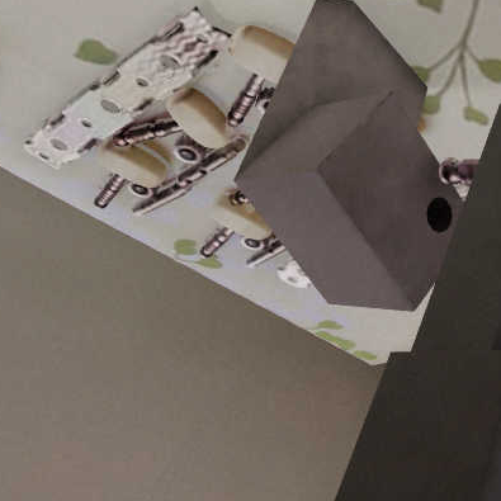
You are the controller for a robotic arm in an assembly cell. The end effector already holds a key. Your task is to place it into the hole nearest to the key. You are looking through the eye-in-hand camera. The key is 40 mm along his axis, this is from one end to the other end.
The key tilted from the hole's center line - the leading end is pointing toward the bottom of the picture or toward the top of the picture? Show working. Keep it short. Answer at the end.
Leading end at (447,171)
10 mm back along its center line: (482,171)
If it were straight, that would be at (482,168)
The difference has a component of 3.4 px toward the bottom of the picture
At about 5.03 px/mm, that's 3.4 / 5.03 = 0.7 mm
Its back end leans asin(0.7 / 10) = 4° that way, so its leading end points toward the top of the picture
Answer: Up

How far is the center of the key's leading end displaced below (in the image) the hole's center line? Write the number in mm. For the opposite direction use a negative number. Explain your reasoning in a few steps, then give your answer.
Leading end at (447,171), hole at (439,214)
Gap along the axis ≈ 0.9 mm
Pushed straight in, it lands at (444,171)
Its miss has a component of 42.5 px toward the top of the picture
Scale that way ≈ 4.84 px/mm
Offset = 42.5 / 4.84 = 8.8 mm
Answer: -8.8

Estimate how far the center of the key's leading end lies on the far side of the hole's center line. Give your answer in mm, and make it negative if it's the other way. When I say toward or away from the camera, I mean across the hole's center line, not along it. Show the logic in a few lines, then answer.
Leading end at (447,171), hole at (439,214)
Gap along the axis ≈ 0.9 mm
Pushed straight in, it lands at (444,171)
Its miss has a component of 7.3 px further from the camera
Scale that way ≈ 3.43 px/mm
Offset = 7.3 / 3.43 = 2.1 mm
Answer: 2.1
